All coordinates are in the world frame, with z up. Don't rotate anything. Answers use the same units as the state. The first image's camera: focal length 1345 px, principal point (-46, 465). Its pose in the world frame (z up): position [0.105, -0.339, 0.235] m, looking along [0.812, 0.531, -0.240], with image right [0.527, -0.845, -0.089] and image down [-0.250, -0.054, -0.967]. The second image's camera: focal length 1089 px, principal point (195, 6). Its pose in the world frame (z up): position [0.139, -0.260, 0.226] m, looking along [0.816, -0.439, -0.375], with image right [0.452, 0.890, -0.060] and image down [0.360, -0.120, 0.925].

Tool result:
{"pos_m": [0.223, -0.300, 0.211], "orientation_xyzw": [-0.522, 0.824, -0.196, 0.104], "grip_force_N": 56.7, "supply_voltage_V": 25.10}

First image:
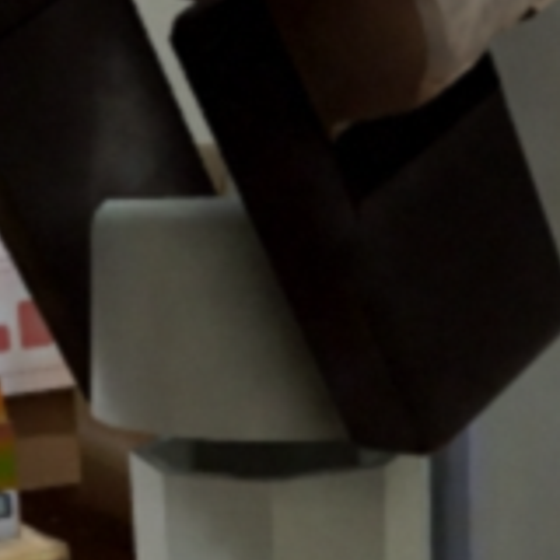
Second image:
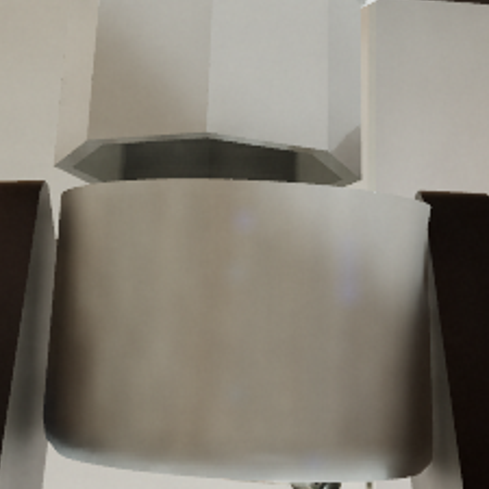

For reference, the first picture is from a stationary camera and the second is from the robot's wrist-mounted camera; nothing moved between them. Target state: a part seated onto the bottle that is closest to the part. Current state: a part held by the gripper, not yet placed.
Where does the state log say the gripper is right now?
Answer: [0.223, -0.300, 0.211]
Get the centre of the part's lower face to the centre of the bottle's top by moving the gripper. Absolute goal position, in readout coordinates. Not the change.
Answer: [0.220, -0.302, 0.209]
